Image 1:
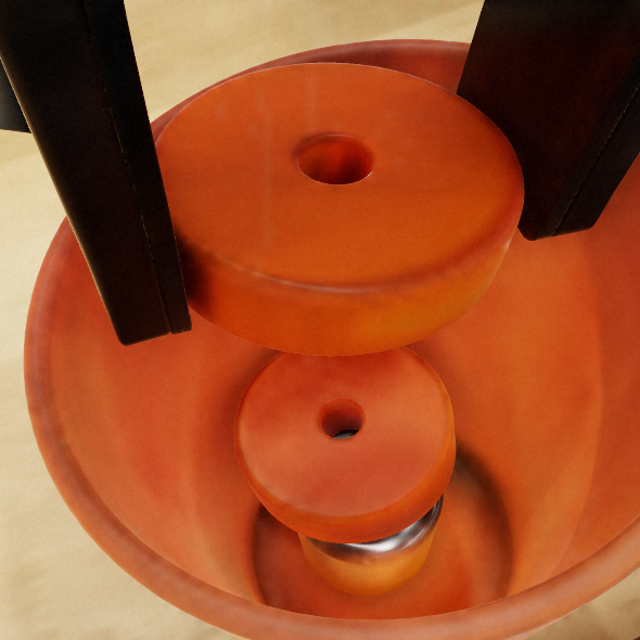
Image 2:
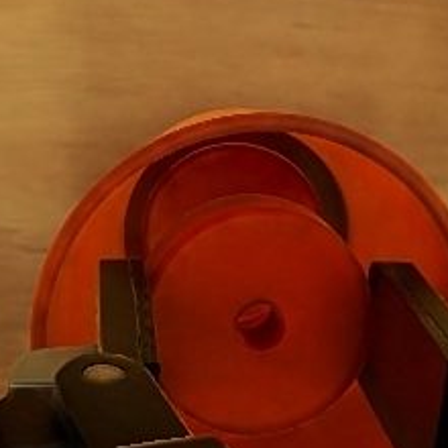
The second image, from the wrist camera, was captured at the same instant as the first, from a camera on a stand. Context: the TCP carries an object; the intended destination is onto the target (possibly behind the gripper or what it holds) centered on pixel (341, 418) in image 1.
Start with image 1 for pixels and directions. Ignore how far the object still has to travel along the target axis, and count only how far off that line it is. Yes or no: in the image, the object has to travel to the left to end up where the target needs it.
Yes
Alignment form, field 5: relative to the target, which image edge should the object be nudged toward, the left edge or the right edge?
Left edge
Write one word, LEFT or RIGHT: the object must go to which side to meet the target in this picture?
LEFT
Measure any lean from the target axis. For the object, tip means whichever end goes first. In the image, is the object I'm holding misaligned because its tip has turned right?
No
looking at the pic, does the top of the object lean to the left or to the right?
right
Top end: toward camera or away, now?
away
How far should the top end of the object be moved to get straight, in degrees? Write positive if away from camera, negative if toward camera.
-6°
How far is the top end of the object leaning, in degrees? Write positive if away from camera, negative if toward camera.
+6°
